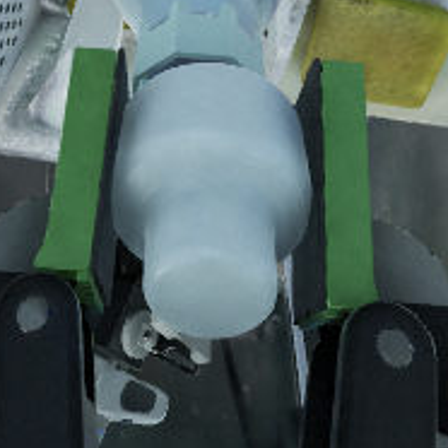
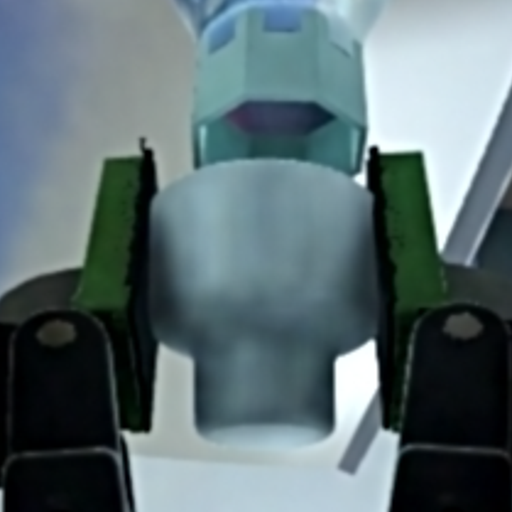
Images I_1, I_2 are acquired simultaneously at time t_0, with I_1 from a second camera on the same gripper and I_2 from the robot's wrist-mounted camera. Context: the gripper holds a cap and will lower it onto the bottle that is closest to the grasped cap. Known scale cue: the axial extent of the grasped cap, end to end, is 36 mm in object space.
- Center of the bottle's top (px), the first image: (197, 104)
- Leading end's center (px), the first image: (208, 135)
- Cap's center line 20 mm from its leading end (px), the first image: (209, 213)
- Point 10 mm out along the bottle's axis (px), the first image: (196, 141)
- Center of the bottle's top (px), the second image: (278, 151)
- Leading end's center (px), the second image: (264, 210)
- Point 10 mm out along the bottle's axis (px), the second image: (278, 202)
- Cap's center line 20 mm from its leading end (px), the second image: (264, 332)
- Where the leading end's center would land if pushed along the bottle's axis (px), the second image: (265, 158)
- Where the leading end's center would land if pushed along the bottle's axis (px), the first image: (208, 98)

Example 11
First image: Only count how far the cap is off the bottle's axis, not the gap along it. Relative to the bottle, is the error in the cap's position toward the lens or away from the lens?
Toward the lens

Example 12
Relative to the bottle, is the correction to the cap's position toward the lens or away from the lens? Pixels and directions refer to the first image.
Away from the lens

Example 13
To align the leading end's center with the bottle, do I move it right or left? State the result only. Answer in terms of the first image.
Left

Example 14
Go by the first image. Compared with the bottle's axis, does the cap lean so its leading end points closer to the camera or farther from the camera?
Farther

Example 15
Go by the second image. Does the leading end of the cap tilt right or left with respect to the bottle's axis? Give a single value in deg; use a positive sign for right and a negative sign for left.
-1

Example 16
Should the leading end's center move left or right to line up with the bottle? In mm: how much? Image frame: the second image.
2.1 mm right

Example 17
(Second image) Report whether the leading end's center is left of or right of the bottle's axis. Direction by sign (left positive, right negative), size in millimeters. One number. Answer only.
2.1

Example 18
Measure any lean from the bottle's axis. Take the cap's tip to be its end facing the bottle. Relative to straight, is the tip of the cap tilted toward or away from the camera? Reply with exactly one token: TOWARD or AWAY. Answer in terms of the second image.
TOWARD

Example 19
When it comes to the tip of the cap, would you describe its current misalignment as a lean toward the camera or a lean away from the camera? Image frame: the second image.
Toward
